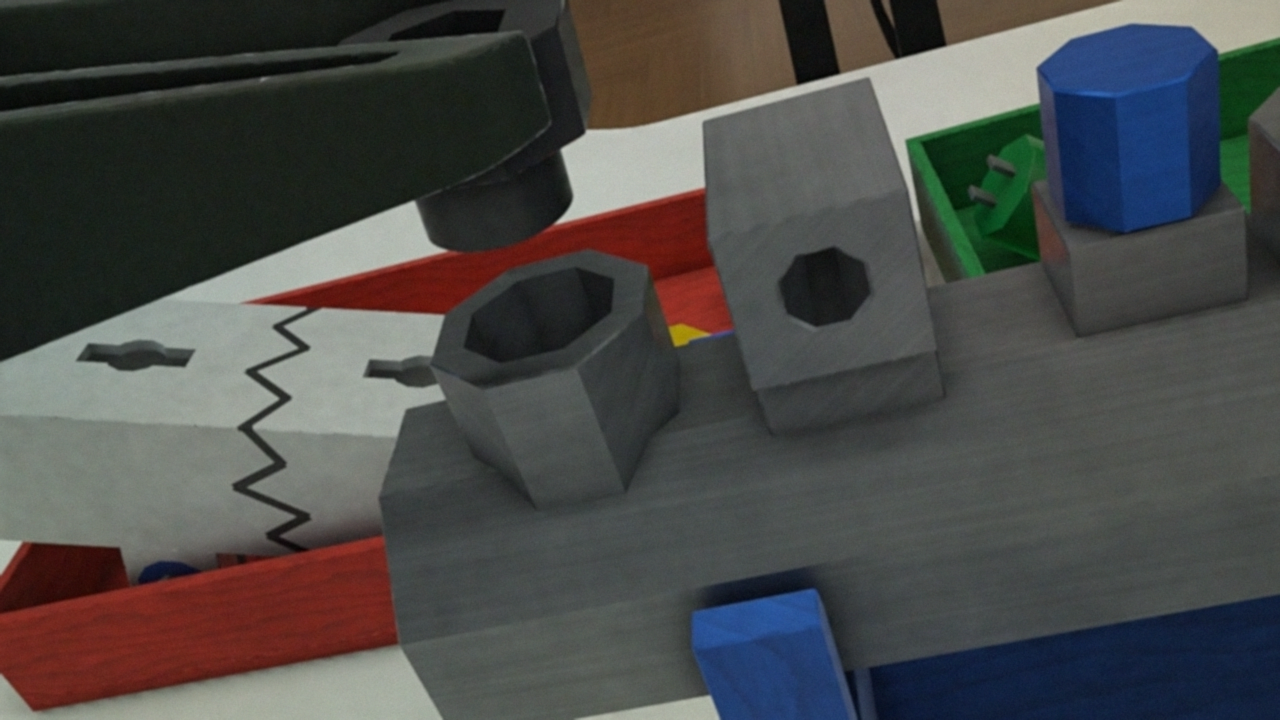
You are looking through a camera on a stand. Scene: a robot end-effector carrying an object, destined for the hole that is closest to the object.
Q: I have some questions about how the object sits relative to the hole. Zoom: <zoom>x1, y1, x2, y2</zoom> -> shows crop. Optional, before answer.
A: <zoom>200, 0, 780, 580</zoom>
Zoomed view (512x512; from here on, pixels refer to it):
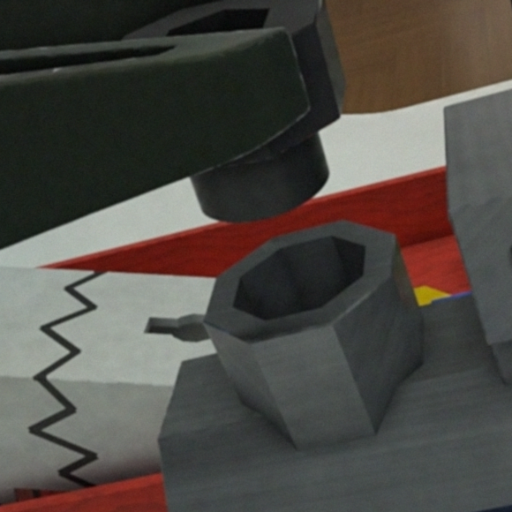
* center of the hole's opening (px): [299, 276]
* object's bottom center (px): [265, 189]
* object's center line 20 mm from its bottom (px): [217, 37]
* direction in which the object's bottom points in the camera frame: [0.22, 0.81, 0.54]
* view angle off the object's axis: 66 deg

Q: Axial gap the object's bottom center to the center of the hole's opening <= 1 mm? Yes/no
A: no
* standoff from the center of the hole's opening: 14 mm
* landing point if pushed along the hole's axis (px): [300, 277]

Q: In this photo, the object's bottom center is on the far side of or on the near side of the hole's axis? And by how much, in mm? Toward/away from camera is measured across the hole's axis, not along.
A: near side, 1 mm

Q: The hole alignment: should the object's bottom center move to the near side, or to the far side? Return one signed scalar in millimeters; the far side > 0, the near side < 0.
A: 1

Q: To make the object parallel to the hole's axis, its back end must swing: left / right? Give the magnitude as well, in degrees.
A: left, 4 deg

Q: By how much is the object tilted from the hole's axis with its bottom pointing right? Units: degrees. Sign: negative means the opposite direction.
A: -4
